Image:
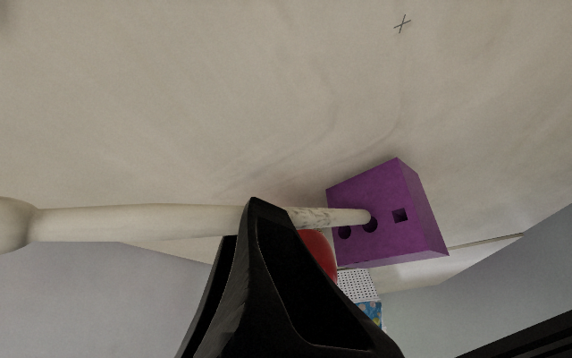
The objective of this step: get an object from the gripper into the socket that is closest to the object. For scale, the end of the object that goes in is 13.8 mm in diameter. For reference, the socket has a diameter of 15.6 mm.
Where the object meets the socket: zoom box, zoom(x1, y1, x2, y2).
zoom(320, 160, 420, 260)
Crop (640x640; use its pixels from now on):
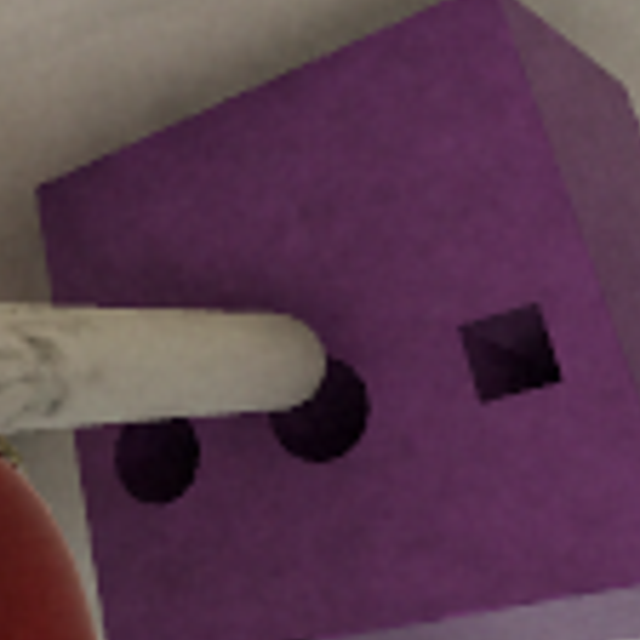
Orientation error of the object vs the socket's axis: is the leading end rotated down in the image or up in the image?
up
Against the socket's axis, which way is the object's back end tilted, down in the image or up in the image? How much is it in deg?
9° down
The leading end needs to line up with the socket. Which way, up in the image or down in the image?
down
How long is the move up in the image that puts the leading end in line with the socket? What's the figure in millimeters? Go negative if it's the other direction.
-5.0
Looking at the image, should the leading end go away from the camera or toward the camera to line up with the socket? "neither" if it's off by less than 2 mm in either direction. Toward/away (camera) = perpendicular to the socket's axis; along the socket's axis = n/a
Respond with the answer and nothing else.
toward
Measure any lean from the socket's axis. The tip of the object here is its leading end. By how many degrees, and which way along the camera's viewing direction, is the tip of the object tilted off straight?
9° away from the camera
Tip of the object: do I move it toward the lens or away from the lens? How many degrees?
Toward the lens, 9°
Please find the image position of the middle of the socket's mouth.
(317, 408)
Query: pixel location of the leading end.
(285, 360)
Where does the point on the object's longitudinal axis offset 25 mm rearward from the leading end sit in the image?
(207, 362)
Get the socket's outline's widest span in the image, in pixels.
108
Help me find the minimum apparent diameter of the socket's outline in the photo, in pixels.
100
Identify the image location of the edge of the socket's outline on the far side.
(271, 391)
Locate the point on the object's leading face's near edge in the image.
(327, 373)
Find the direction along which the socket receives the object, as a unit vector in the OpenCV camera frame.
[0.74, 0.29, 0.61]
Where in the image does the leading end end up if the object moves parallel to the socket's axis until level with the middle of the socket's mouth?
(295, 364)
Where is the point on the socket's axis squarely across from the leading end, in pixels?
(306, 404)
